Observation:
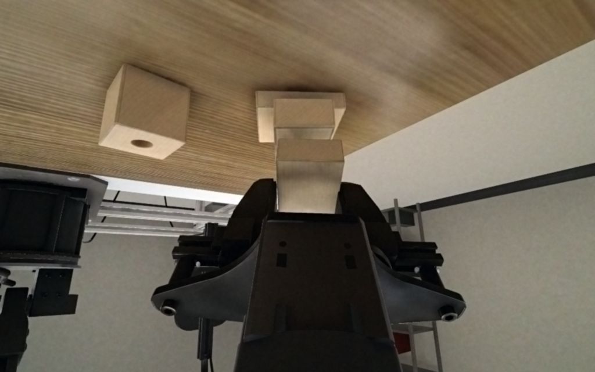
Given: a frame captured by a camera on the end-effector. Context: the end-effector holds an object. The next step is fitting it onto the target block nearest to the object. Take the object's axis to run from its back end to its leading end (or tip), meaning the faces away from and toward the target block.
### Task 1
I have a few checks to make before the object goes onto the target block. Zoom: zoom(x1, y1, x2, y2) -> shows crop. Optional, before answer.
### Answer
zoom(230, 90, 390, 250)
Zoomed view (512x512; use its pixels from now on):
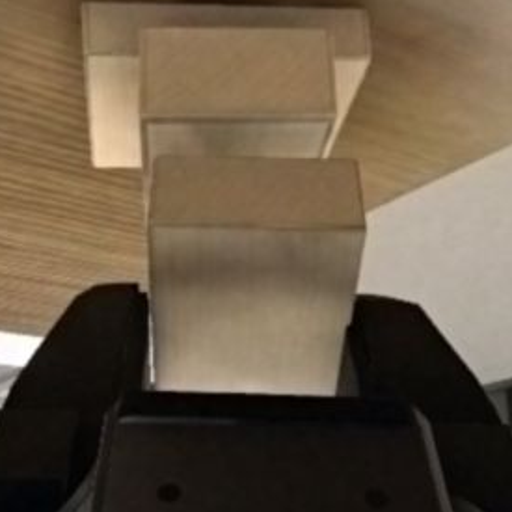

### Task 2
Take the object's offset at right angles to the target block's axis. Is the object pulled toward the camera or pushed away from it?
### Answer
pulled

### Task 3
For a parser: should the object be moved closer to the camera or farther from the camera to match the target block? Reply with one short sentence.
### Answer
It should be moved farther from the camera.

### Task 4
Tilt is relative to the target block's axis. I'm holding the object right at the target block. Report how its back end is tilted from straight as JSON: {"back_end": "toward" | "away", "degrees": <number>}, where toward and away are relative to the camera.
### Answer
{"back_end": "toward", "degrees": 26}

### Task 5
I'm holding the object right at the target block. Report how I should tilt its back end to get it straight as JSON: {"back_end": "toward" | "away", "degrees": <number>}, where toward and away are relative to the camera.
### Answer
{"back_end": "away", "degrees": 26}
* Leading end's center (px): [246, 301]
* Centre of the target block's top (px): [228, 200]
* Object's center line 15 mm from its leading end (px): [247, 372]
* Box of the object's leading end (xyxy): [153, 151, 358, 414]
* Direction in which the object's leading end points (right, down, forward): [0.01, -0.73, 0.68]
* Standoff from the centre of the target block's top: 20.0 mm
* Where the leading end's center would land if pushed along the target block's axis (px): [242, 187]
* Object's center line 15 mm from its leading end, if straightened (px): [249, 391]
